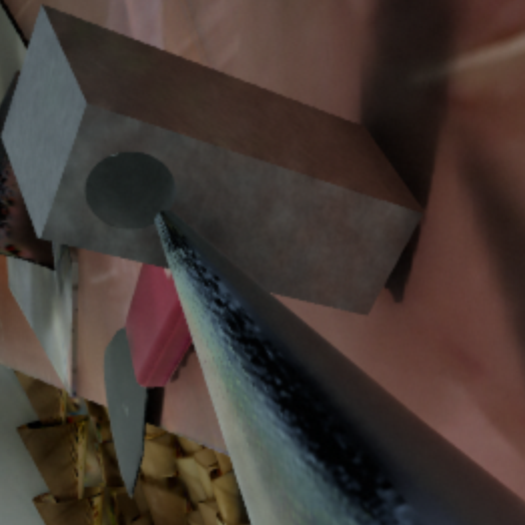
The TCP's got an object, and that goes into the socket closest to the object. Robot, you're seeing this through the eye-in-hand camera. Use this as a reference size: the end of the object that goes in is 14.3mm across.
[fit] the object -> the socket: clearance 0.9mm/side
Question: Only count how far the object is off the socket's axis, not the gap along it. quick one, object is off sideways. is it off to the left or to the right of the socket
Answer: to the right
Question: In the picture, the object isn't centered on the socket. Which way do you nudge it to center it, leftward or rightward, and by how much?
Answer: Leftward, 3.3 mm
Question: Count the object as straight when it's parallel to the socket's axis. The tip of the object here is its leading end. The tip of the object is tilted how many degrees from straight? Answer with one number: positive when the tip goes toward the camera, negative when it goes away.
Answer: +10°
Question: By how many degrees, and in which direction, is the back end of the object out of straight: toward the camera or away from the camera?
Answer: 10°, away from the camera
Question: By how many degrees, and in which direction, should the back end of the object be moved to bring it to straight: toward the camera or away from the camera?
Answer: 10°, toward the camera
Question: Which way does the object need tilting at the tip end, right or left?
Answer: Right
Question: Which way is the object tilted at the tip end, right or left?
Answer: Left
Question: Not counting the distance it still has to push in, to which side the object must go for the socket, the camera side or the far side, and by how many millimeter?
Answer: To the camera side, 4.0 mm.
